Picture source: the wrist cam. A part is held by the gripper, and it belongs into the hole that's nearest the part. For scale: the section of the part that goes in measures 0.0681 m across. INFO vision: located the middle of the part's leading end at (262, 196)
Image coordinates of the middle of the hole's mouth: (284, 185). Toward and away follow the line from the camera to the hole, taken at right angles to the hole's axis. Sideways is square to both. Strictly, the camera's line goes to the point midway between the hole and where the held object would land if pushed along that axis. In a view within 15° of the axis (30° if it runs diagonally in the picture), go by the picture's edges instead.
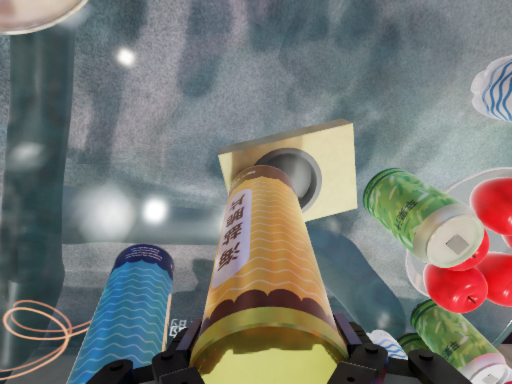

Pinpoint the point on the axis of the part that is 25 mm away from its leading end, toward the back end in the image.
(262, 207)
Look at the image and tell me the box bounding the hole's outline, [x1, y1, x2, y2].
[252, 153, 316, 215]
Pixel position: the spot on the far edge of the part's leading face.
(276, 222)
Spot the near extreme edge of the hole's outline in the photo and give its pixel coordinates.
(270, 158)
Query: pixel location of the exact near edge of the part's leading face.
(246, 168)
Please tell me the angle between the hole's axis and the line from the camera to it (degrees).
27°
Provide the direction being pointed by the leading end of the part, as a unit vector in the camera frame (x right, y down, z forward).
[0.00, -0.39, 0.92]
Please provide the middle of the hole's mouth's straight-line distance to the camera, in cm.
32.5 cm
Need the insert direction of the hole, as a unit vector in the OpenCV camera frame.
[-0.17, -0.40, 0.90]
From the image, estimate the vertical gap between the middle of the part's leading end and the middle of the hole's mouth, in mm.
9.9 mm
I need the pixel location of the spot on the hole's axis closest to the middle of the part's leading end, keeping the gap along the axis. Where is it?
(287, 189)
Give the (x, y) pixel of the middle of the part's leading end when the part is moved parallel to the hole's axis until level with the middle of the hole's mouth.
(260, 192)
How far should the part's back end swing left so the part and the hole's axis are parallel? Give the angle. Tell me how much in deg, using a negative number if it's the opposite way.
-8
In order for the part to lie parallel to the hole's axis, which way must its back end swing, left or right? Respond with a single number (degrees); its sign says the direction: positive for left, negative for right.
-8
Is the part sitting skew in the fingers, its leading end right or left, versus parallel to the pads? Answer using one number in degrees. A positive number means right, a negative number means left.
-1
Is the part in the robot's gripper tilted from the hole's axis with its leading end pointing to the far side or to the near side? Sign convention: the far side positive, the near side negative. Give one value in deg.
6
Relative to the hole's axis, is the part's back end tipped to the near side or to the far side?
near side
